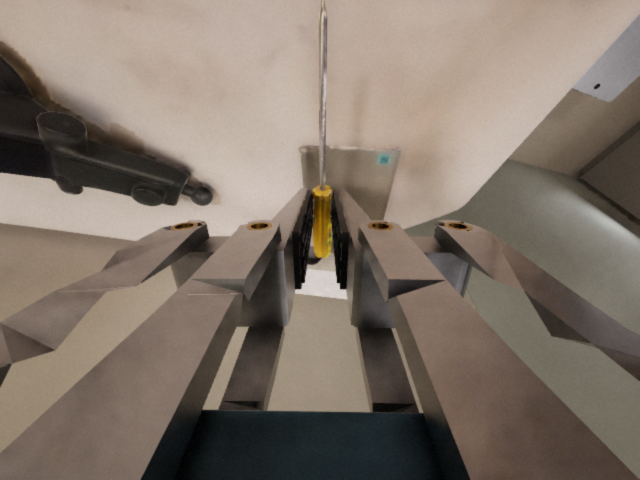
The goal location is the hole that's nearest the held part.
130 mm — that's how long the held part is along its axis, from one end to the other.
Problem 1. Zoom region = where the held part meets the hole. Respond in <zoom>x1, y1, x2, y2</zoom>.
<zoom>280, 190, 380, 290</zoom>
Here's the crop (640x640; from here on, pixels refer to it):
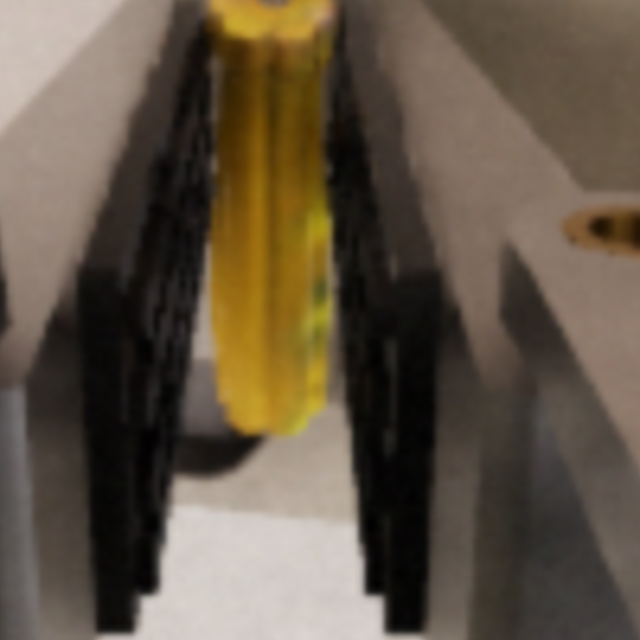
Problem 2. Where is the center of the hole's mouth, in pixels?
(194, 414)
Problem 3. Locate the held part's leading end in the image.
(272, 404)
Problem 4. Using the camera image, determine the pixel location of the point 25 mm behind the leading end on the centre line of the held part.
(272, 256)
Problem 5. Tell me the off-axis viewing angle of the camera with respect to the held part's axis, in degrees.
37.9°
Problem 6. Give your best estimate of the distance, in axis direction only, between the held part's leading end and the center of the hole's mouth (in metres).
0.0038 m
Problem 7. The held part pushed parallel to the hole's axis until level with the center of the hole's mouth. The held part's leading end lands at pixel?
(272, 424)
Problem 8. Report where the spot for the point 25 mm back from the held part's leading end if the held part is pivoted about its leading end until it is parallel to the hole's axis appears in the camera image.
(272, 252)
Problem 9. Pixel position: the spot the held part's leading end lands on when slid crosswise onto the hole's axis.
(193, 394)
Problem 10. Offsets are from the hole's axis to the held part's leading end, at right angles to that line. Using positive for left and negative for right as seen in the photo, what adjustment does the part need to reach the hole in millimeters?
+9.2 mm
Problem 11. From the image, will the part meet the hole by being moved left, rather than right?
Yes
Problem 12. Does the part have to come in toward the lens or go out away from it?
out
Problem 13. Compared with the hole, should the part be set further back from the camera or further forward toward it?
Further back
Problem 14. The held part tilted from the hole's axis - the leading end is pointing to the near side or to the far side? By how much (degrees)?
far side, 1.3°
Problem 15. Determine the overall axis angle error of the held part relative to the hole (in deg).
1.4°
